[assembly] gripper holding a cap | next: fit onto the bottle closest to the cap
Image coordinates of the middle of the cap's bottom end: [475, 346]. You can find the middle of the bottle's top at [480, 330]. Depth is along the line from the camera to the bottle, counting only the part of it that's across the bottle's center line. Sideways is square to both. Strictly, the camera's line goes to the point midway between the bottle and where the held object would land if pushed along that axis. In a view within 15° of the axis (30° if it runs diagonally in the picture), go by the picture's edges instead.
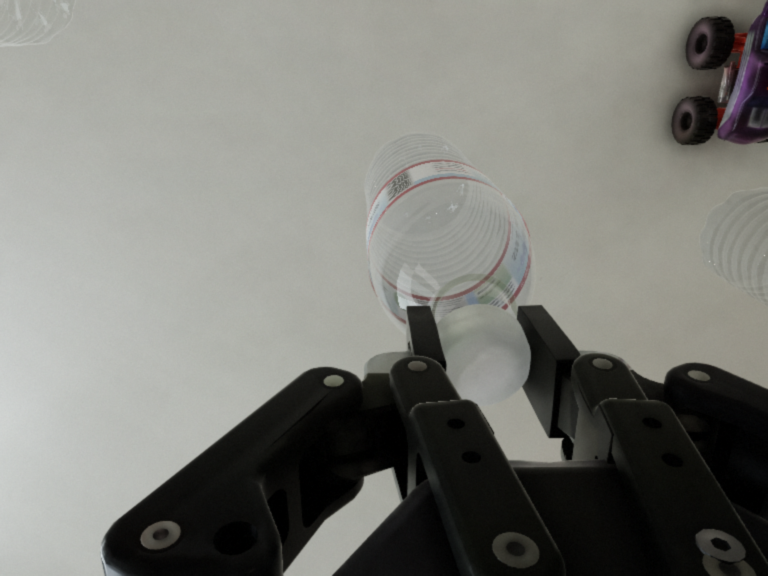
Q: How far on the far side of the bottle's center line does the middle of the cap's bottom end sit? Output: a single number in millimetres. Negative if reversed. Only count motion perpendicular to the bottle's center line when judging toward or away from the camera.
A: 1.6
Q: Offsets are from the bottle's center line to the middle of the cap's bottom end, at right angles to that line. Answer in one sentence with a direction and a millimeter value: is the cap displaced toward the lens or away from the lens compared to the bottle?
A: It is displaced 1.6 mm away from the lens.
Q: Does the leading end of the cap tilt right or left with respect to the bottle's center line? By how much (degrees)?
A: 3° right
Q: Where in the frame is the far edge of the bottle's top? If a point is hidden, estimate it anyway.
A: [492, 360]
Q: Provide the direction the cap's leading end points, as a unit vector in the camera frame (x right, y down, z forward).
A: [-0.03, -0.45, 0.89]
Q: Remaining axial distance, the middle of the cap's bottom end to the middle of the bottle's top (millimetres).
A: 4.5 mm
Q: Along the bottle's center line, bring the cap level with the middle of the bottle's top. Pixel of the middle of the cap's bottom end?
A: [472, 338]
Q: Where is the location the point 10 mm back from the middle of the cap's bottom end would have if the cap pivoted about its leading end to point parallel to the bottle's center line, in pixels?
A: [482, 363]
